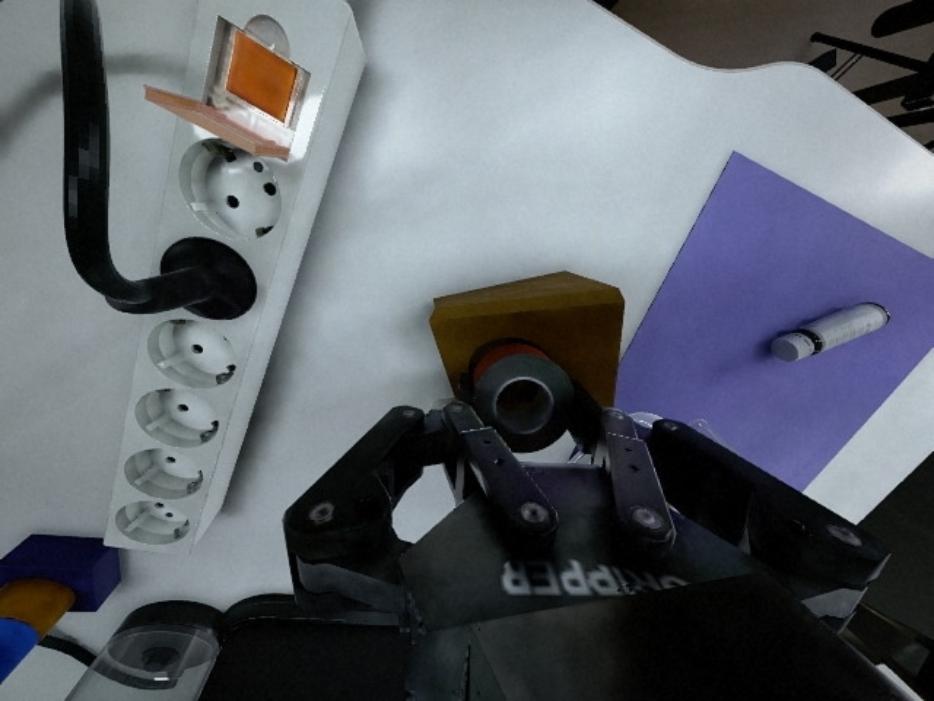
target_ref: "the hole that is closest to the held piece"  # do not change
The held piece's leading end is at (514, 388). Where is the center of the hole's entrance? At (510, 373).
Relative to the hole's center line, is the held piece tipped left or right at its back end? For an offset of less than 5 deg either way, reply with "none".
right
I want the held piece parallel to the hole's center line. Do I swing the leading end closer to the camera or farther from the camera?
closer
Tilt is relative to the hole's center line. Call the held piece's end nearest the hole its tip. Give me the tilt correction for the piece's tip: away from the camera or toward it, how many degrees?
Toward the camera, 27°
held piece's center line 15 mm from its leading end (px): (519, 397)
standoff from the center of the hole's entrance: 13 mm
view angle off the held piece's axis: 21 deg
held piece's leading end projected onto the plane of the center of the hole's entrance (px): (515, 373)
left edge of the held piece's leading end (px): (469, 386)
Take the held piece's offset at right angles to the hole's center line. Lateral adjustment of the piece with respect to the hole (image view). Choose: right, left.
Left
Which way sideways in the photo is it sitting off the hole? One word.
right
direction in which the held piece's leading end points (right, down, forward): [0.00, -0.20, 0.98]
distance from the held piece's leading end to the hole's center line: 3 mm
